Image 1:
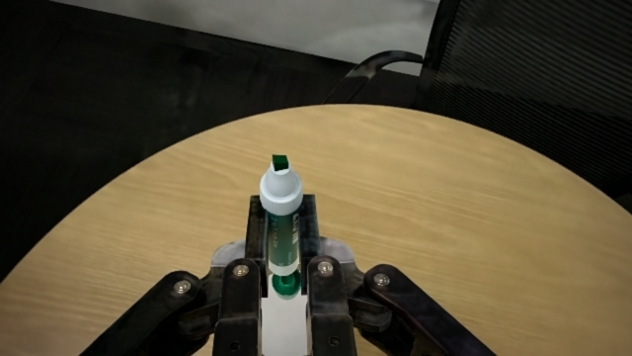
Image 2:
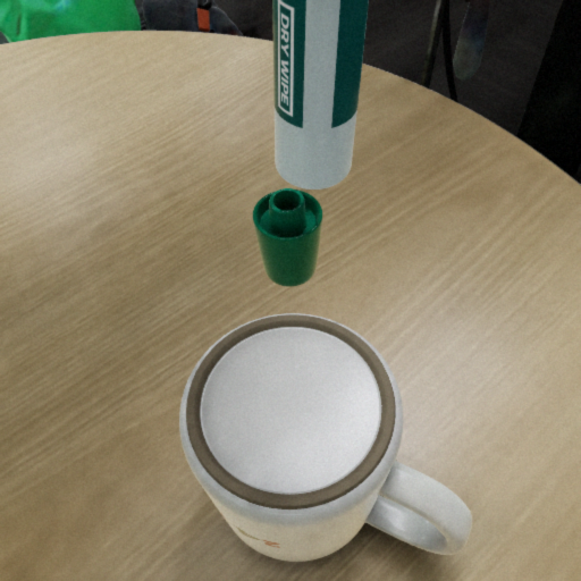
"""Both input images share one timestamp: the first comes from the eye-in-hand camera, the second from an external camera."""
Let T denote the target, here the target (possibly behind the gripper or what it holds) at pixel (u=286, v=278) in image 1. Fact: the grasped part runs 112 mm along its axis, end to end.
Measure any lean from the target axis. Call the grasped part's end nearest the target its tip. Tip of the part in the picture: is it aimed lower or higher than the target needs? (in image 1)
lower
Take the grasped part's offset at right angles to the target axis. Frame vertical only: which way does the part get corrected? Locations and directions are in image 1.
Toward the bottom
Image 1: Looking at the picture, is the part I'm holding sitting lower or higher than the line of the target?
higher
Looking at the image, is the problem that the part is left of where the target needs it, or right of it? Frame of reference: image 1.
It's left of it.
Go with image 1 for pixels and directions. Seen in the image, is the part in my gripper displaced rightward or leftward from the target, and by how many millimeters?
Leftward, 2.4 mm
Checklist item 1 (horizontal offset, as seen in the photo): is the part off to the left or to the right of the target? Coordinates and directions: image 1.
Left
